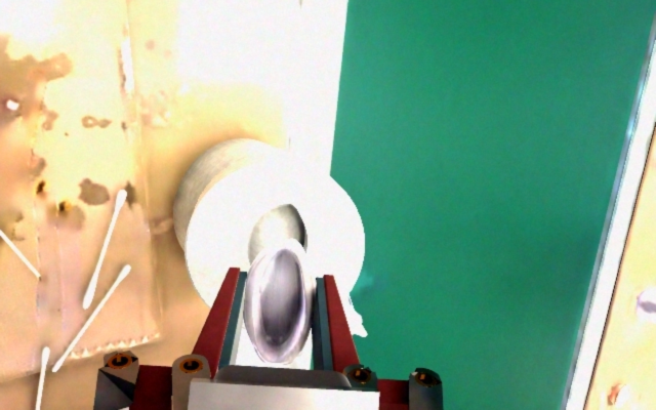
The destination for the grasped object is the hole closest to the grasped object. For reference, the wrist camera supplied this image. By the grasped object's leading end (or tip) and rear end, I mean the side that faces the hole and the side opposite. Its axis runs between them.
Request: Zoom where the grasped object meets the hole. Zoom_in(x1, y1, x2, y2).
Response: zoom_in(140, 110, 390, 360)
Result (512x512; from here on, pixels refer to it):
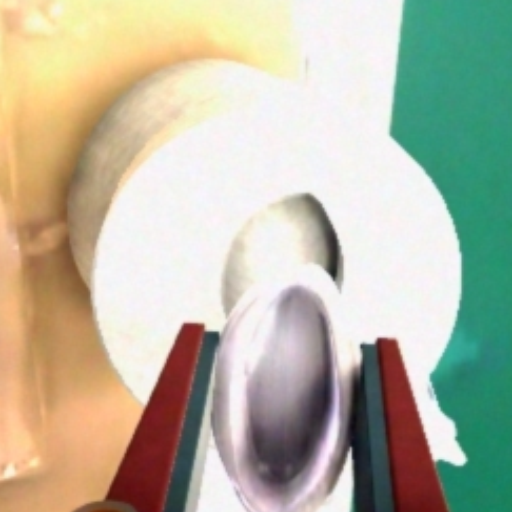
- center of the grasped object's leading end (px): (286, 375)
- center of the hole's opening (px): (282, 289)
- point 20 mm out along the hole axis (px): (288, 317)
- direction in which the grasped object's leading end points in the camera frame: [-0.08, -0.11, 0.99]
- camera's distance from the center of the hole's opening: 25.2 cm
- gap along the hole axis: 40.9 mm
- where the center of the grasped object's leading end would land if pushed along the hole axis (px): (273, 309)
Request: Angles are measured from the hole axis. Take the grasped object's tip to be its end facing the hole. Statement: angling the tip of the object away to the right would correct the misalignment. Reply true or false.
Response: false
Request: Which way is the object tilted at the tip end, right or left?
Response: Right
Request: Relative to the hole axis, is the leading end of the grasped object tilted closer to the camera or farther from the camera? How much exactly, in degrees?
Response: farther, 8°
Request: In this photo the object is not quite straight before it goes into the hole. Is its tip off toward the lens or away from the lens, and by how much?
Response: Away from the lens, 8°
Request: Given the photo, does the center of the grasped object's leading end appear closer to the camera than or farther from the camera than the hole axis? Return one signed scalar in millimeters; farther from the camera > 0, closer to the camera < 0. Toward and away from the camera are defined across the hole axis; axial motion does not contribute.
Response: +4.6
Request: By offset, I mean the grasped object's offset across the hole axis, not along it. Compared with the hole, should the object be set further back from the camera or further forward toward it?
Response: Further forward
